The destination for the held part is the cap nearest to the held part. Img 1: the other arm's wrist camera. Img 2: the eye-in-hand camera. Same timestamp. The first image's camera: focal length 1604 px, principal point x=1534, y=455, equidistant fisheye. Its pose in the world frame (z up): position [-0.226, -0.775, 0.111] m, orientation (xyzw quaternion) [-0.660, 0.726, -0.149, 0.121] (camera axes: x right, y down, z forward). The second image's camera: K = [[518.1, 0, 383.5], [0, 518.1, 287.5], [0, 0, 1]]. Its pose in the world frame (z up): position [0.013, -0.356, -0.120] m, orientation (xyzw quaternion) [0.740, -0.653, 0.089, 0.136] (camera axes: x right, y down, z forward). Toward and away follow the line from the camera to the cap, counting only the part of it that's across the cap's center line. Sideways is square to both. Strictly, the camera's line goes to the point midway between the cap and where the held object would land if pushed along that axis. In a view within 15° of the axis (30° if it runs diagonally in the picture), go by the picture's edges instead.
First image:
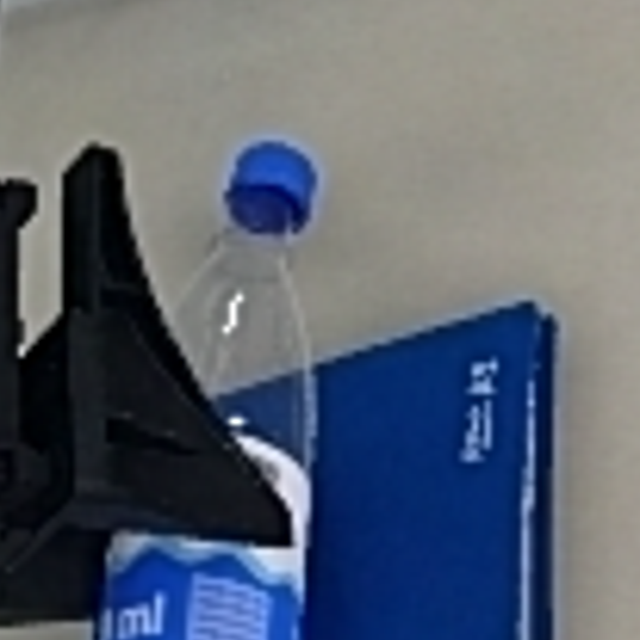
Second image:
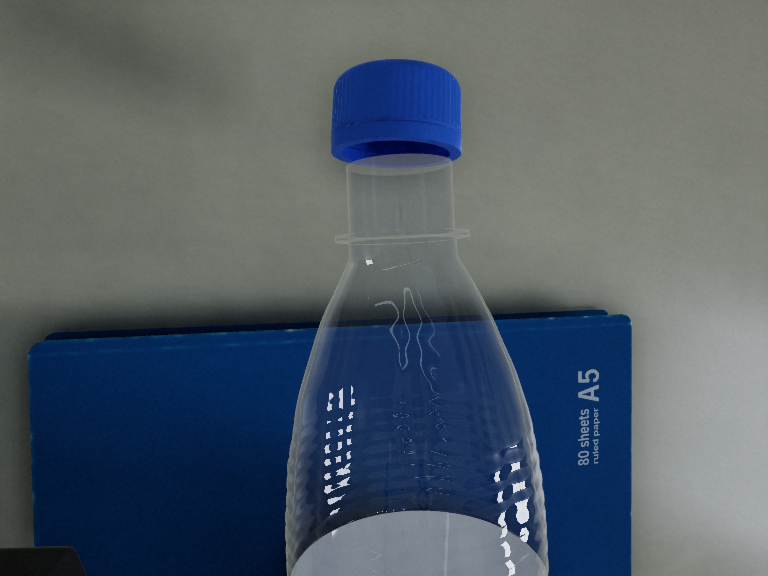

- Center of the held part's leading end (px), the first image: x=259, y=212
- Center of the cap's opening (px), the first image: x=266, y=209
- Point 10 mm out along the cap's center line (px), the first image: x=260, y=233
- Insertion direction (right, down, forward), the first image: [-0.20, -0.88, 0.42]
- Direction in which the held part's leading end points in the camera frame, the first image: [-0.26, -0.87, 0.42]
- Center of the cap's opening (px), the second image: x=396, y=154
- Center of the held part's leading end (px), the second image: x=398, y=165
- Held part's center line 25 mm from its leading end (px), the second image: x=403, y=270
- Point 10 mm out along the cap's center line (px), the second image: x=395, y=195
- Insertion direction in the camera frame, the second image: [0.02, -1.00, -0.02]
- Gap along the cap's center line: 3.2 mm
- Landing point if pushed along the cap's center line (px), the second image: x=399, y=152
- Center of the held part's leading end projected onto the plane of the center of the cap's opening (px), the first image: x=261, y=204
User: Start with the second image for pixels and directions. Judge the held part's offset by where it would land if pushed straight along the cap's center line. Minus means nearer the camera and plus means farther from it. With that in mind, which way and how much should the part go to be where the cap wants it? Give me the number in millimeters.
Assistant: +2.6 mm
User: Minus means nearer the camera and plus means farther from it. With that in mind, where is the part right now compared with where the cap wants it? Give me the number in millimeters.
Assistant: -2.6 mm
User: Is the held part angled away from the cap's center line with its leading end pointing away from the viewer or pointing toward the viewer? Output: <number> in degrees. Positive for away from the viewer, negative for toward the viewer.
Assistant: -1
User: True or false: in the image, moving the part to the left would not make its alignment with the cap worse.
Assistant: True
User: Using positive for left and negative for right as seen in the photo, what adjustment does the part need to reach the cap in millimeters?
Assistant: +0.8 mm
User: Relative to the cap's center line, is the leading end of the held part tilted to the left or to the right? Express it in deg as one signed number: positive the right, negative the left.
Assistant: -4
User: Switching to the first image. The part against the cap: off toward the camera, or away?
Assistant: toward the camera
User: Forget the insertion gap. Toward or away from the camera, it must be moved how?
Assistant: Away from the camera
